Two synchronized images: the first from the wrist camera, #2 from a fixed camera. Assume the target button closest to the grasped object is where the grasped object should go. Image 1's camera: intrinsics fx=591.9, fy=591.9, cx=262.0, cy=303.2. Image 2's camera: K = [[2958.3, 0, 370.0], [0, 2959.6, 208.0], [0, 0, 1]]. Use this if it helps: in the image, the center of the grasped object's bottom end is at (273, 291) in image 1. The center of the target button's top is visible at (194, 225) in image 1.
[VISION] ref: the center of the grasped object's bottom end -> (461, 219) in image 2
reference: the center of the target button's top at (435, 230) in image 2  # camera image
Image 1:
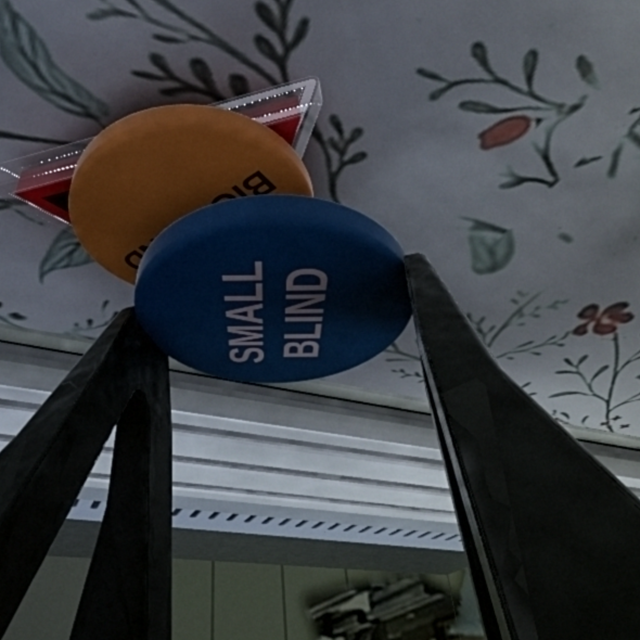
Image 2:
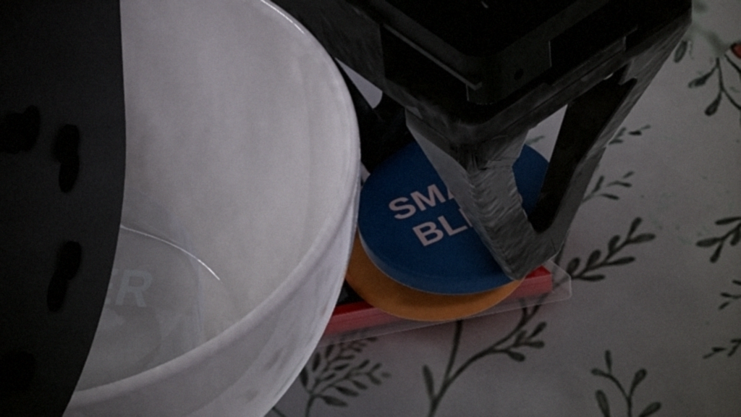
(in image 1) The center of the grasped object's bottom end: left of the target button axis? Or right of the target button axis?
right
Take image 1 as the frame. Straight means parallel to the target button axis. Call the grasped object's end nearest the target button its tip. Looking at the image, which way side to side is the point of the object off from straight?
Right
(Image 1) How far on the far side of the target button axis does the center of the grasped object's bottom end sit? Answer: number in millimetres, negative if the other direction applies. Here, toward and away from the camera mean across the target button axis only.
-1.5
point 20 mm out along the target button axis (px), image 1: (190, 304)
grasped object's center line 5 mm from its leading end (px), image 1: (274, 314)
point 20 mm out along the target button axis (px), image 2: (430, 174)
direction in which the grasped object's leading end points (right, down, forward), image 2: [0.11, 0.69, 0.72]
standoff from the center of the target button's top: 18.3 mm
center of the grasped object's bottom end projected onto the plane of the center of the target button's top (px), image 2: (465, 270)
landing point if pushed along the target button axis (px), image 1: (269, 220)
